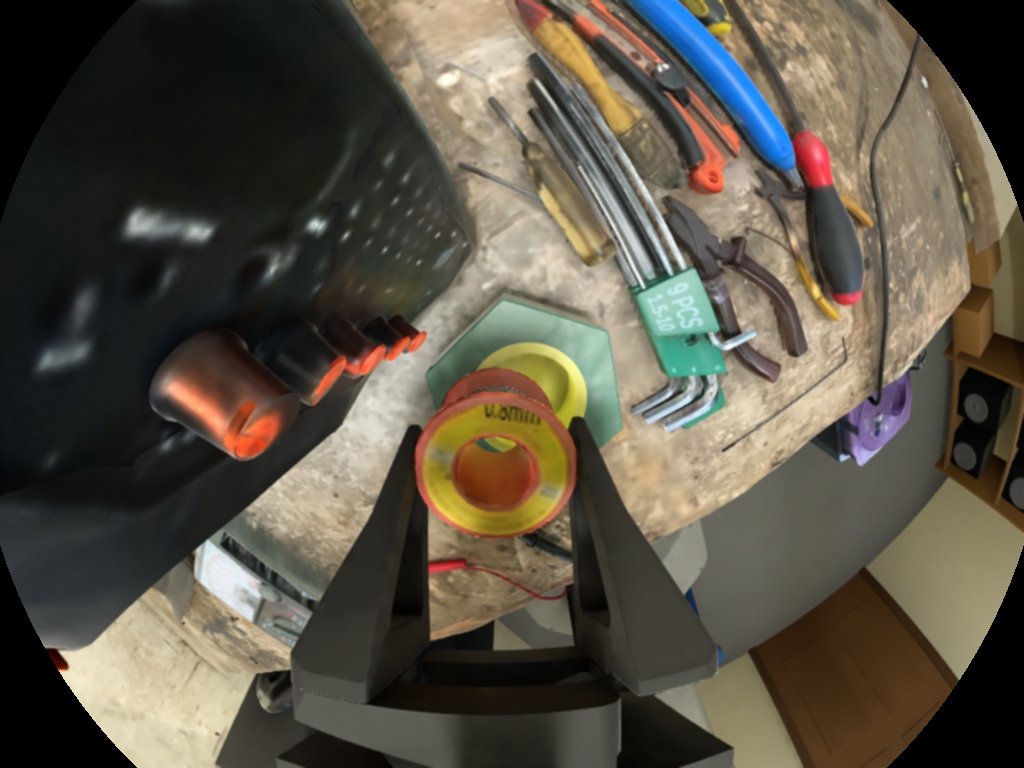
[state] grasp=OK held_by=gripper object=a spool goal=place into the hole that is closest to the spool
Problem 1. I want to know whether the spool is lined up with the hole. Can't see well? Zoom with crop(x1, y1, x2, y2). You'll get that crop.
crop(330, 310, 610, 590)
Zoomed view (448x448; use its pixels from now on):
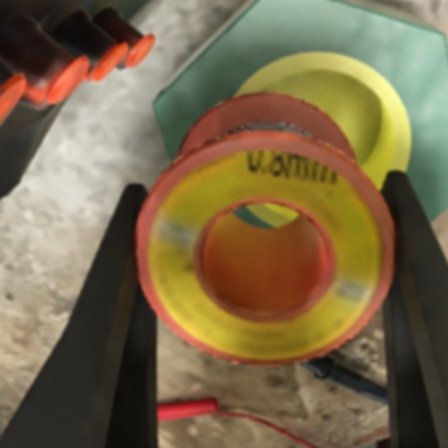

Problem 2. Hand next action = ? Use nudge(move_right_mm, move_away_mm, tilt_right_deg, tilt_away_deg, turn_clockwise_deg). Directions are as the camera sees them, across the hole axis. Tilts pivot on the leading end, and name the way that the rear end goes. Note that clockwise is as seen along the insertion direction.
nudge(13.8, 1.8, -1, 6, 0)

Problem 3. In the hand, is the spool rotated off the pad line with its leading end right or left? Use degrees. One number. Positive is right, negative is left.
1
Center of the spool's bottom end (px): x=266, y=185
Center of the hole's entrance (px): x=316, y=149
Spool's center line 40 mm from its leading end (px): x=261, y=253
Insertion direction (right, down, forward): [-0.01, -0.30, 0.95]
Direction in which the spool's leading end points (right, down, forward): [-0.02, -0.20, 0.98]
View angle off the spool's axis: 18°
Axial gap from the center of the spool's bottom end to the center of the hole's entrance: 29 mm
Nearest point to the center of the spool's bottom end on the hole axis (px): x=322, y=190
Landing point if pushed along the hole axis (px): x=269, y=145
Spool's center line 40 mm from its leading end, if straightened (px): x=260, y=273
